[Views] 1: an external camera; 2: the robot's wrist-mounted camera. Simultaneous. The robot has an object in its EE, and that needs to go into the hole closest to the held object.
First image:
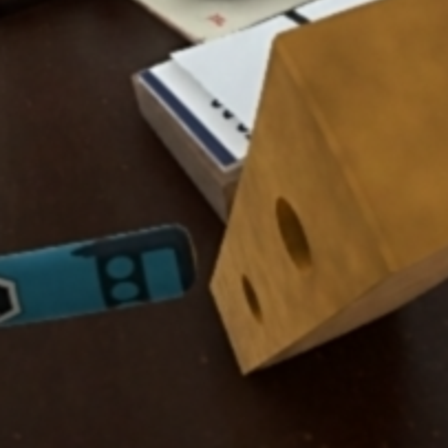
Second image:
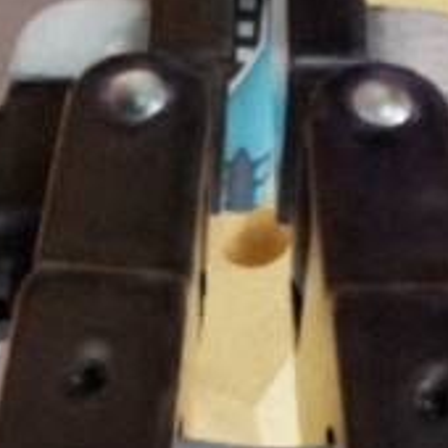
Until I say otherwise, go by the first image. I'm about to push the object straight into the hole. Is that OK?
No. Tilt the object's rear end 9 degrees toward the bottom of the picture and 6 degrees to the near side, pivoting on its leading end. Shift the object 2 mm toward the bottom of the picture and 3 mm to the far side. Then push it straight in.
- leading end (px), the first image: (195, 254)
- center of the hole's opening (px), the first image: (293, 236)
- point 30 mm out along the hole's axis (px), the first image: (54, 322)
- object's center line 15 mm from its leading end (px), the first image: (67, 279)
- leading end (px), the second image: (237, 196)
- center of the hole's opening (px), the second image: (254, 237)
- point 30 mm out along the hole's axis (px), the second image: (218, 74)
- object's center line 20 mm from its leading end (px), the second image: (243, 84)
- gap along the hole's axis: 12 mm
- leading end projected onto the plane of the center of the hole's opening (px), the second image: (251, 259)
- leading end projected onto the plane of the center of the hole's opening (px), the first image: (293, 216)
